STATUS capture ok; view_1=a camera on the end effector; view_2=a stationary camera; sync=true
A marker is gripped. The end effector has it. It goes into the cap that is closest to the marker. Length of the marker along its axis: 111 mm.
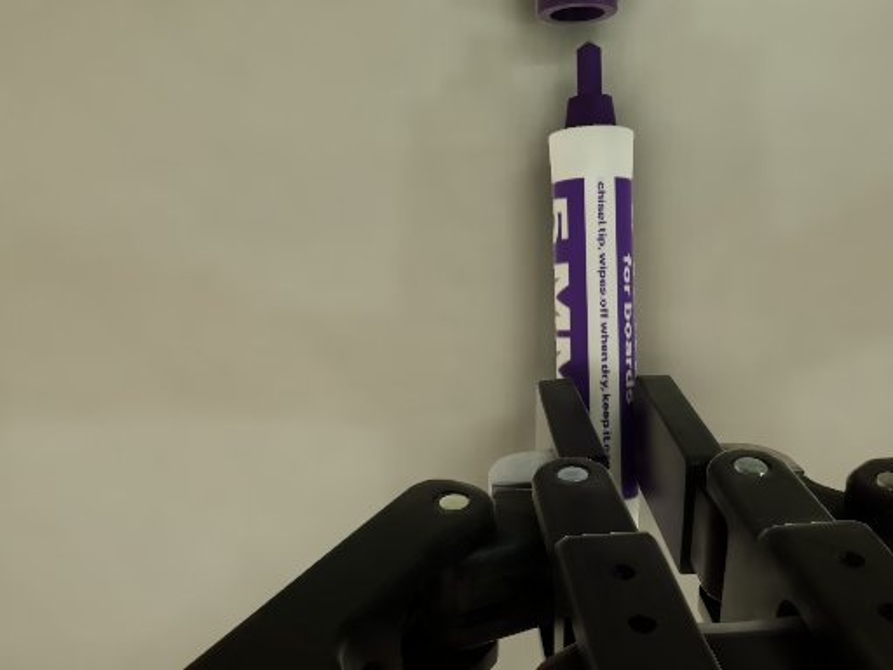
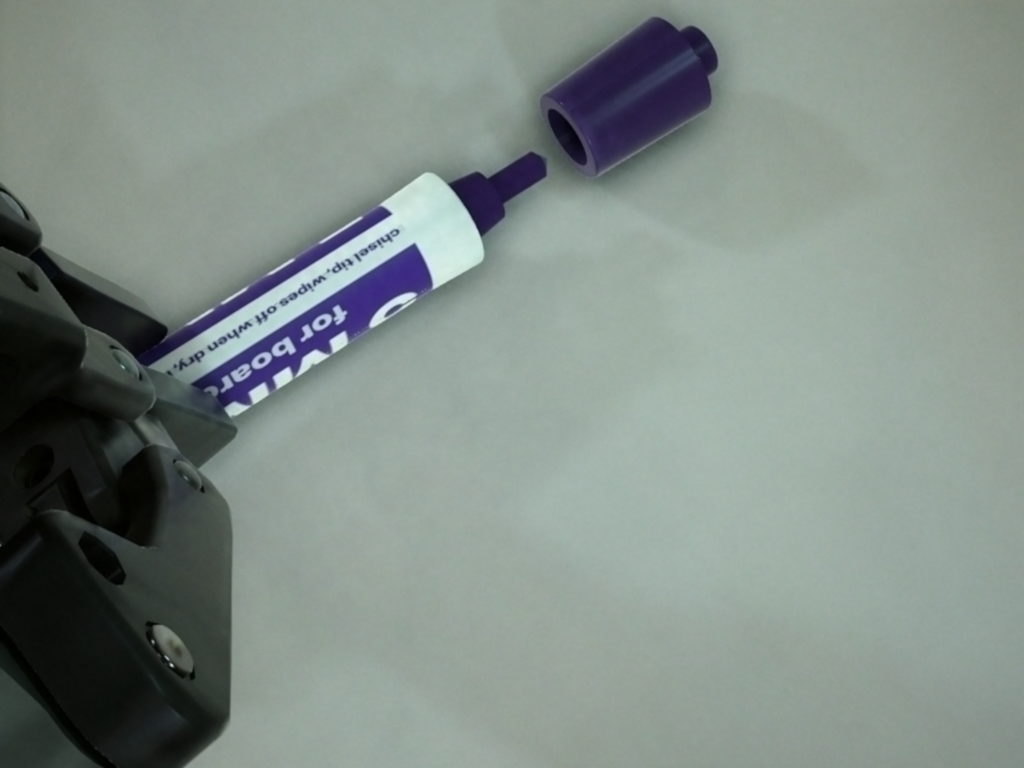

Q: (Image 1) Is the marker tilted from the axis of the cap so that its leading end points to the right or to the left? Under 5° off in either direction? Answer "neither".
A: neither

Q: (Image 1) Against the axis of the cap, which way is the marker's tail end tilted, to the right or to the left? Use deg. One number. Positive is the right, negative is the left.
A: 1

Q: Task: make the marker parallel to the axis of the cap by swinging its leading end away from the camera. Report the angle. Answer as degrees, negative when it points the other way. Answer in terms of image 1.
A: -4

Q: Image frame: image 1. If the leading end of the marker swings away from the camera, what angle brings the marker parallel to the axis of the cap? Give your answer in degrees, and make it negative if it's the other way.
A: -4

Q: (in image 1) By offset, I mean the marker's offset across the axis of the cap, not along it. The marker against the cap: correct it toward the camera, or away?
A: away
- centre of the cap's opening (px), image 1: (577, 14)
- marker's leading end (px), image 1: (588, 40)
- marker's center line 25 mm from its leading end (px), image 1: (591, 163)
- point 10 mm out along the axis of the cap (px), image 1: (577, 64)
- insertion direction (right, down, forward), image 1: [-0.02, -1.00, -0.10]
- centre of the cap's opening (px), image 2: (567, 137)
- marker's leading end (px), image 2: (547, 158)
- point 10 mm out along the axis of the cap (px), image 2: (519, 168)
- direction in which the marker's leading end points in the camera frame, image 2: [0.80, -0.54, 0.25]
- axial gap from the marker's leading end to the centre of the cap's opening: 5.7 mm
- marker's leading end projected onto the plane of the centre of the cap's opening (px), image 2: (574, 140)
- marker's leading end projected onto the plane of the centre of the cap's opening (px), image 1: (588, 11)
